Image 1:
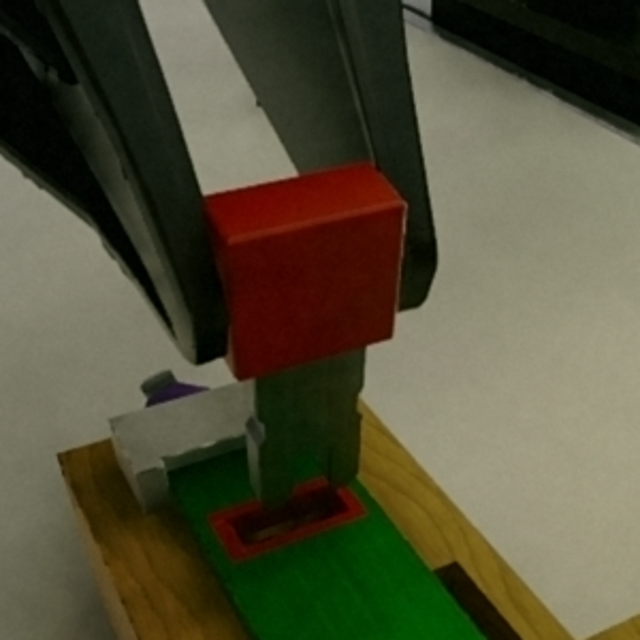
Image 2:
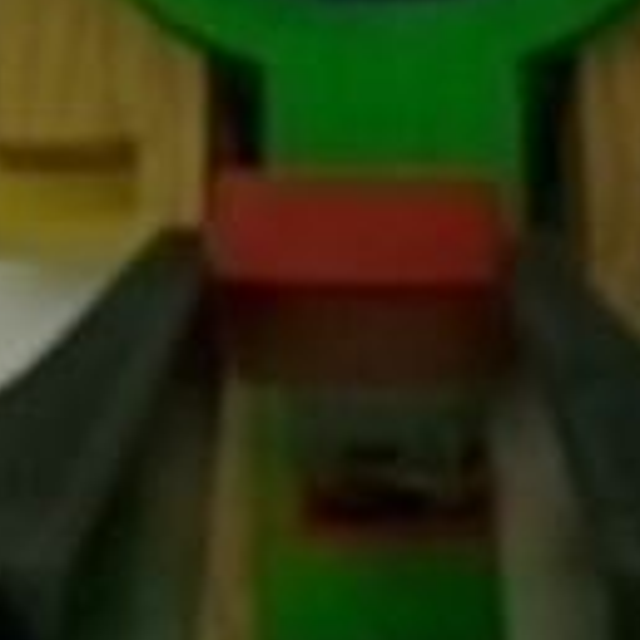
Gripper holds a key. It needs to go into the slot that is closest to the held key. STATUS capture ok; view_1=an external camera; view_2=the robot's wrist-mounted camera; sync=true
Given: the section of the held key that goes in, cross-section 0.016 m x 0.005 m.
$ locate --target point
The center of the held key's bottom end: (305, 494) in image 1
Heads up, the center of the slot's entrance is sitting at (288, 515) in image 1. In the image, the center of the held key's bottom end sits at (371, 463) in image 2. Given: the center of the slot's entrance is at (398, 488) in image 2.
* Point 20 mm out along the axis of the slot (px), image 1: (277, 412)
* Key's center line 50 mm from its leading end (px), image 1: (303, 214)
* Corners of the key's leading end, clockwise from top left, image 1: (257, 501), (343, 473), (352, 488), (266, 517)
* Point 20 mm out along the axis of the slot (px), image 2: (393, 453)
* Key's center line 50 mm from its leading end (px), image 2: (358, 236)
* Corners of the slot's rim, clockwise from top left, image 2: (311, 457), (485, 454), (487, 519), (311, 522)
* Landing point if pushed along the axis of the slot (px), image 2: (373, 471)
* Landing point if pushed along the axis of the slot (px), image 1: (307, 516)
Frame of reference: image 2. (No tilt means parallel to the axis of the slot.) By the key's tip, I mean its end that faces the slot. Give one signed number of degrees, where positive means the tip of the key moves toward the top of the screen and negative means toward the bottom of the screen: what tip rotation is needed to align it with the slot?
10
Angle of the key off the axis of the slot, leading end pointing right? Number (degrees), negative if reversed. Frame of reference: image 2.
-1
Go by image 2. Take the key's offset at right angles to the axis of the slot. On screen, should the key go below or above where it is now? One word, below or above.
below
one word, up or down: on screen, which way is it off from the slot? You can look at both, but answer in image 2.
up
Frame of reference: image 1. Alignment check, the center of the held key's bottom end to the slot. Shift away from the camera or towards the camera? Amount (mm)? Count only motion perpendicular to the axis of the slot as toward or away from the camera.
Away, 1 mm
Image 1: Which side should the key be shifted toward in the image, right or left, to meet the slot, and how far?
Left, 3 mm
